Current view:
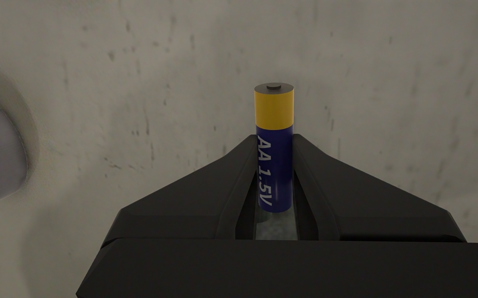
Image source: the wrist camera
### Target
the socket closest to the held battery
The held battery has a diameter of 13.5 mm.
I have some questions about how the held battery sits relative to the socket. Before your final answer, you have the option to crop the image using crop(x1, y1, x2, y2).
crop(200, 110, 360, 270)
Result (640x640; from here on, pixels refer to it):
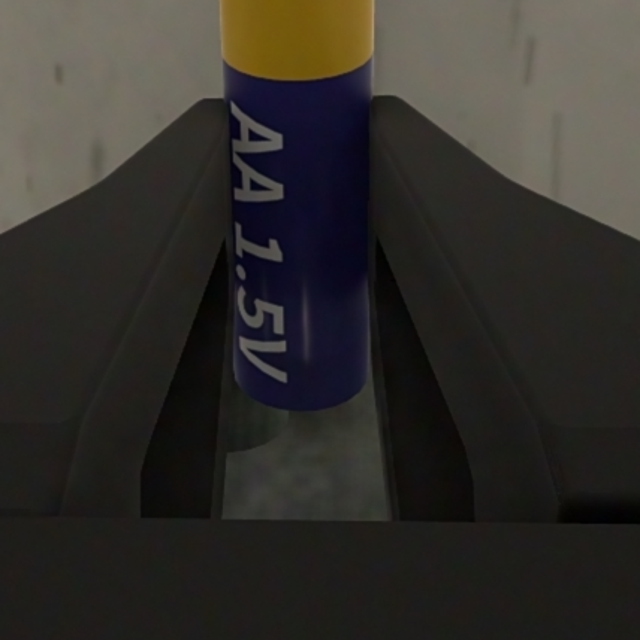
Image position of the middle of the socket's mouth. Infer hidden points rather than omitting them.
(215, 408)
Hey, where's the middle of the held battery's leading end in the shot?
(300, 372)
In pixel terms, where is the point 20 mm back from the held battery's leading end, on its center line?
(298, 201)
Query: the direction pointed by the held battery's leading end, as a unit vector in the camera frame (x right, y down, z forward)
[0.06, 0.89, 0.45]
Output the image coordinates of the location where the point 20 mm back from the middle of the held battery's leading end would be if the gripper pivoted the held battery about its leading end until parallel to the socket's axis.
(316, 196)
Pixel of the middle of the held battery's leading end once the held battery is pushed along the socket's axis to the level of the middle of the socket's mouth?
(298, 400)
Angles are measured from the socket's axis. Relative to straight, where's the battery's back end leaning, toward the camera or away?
It's leaning toward the camera.
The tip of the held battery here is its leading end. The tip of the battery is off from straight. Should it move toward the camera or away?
toward
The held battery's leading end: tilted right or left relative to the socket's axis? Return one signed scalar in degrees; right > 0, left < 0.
+5
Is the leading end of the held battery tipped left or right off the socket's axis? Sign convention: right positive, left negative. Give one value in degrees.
+5
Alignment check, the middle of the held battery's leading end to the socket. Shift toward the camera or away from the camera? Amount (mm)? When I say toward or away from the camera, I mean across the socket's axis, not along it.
3 mm toward
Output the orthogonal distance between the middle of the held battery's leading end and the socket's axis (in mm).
9
